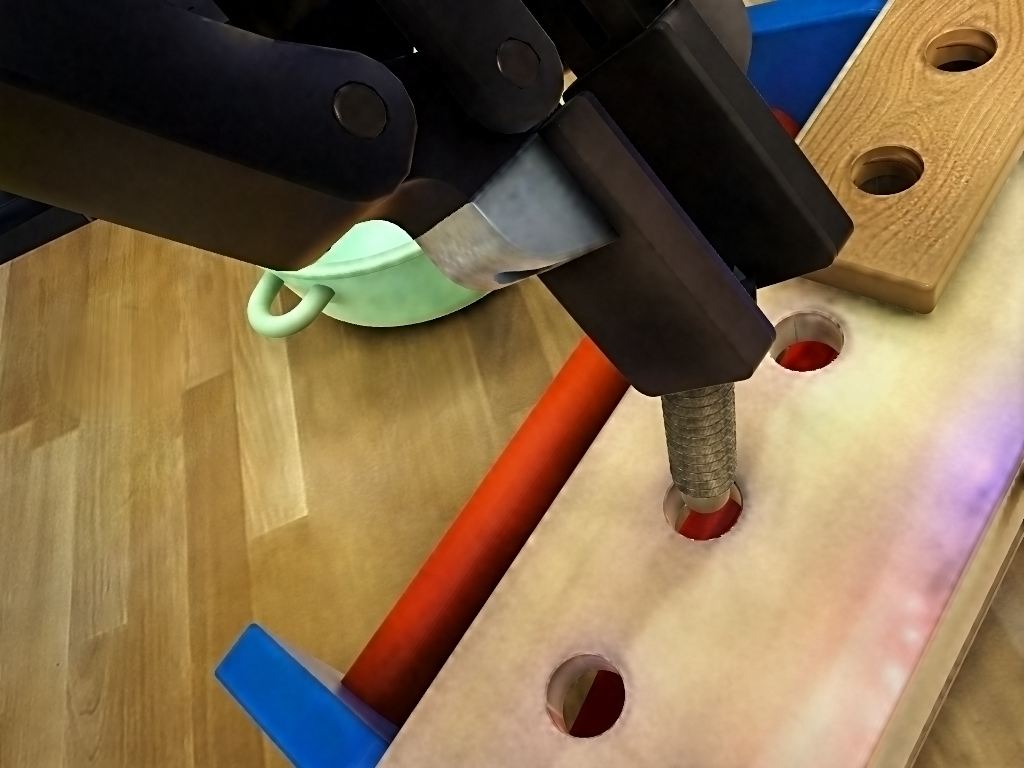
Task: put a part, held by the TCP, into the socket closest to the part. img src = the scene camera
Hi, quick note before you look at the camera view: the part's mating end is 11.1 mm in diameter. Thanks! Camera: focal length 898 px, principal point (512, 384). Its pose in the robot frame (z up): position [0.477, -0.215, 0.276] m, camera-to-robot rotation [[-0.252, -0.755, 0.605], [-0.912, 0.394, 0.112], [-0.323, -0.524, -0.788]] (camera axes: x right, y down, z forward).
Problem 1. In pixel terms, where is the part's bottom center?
(705, 495)

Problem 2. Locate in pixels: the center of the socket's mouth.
(702, 503)

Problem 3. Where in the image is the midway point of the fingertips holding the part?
(747, 315)

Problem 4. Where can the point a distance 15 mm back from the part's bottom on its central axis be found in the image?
(701, 445)

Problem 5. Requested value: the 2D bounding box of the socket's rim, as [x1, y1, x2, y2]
[665, 469, 741, 539]

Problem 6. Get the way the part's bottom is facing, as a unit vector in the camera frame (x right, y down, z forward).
[0.21, 0.64, 0.74]

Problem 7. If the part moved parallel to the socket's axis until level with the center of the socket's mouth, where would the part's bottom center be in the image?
(711, 510)

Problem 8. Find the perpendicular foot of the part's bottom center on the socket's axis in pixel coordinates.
(696, 488)

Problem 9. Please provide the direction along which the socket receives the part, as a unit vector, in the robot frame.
[0.00, 0.00, -1.00]

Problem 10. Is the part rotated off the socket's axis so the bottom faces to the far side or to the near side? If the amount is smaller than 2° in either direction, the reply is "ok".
Near side

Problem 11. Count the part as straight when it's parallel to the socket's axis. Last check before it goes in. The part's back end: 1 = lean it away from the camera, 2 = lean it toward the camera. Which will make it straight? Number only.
2

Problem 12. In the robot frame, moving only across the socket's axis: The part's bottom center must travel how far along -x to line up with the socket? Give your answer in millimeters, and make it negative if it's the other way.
-1.9

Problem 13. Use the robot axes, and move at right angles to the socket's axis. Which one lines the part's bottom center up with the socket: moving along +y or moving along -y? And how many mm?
0.9 mm +y

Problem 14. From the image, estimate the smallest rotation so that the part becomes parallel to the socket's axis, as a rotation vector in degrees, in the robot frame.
[-9, -5, 0]

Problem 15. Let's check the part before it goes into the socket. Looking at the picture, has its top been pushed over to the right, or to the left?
Right

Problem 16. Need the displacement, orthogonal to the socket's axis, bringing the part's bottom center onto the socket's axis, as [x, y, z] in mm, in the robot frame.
[1.9, 0.9, 0.0]

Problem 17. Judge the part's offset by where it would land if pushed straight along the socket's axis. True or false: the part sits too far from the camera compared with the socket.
False
